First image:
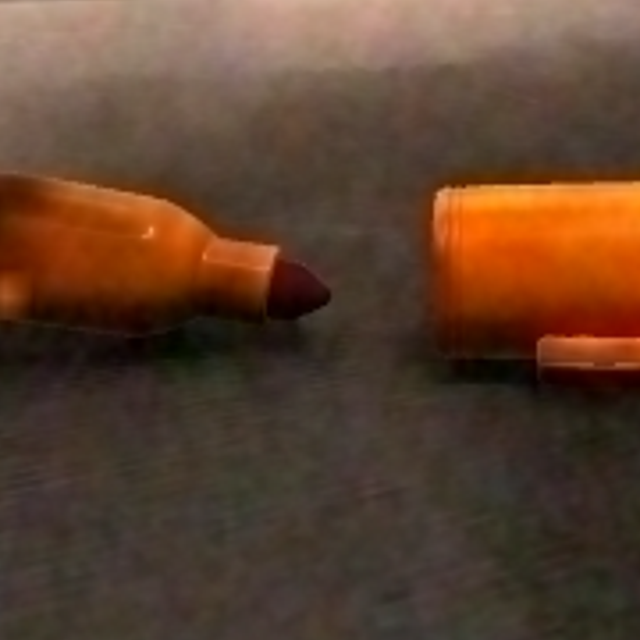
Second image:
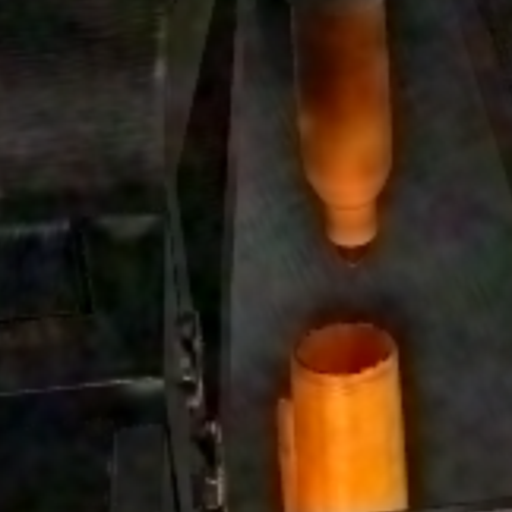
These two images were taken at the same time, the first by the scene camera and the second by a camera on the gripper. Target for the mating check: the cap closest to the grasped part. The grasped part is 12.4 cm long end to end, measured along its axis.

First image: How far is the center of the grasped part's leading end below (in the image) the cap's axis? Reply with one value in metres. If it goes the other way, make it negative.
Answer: 0.002
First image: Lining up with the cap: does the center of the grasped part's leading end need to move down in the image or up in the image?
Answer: Up
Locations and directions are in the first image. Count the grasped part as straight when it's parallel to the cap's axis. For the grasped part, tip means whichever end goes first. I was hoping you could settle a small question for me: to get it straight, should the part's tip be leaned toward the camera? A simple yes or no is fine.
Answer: Yes
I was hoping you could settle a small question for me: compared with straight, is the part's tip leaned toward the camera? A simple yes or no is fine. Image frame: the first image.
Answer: No
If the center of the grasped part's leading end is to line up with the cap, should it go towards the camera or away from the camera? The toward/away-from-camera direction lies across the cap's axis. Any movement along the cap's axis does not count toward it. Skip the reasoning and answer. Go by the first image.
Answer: Towards
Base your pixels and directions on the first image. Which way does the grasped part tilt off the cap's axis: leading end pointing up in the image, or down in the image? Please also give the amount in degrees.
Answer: 10.1° down
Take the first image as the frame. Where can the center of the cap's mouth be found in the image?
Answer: [439, 272]
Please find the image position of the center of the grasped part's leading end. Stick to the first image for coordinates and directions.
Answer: [331, 297]
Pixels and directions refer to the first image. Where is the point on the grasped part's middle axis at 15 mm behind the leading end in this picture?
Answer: [141, 266]
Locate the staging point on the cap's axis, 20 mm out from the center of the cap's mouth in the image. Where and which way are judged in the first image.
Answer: [179, 275]
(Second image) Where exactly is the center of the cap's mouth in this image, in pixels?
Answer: [343, 347]
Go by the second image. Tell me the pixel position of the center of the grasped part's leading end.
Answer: [354, 264]
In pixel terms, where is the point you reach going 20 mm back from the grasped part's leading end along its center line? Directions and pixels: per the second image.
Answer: [344, 120]
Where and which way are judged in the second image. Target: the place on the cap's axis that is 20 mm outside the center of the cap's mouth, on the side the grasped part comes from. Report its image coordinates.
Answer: [333, 186]
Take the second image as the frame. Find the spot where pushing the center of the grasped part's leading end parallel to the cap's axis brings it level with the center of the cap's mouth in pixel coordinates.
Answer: [358, 334]
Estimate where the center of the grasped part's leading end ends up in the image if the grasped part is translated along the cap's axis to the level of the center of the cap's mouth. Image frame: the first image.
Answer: [442, 295]
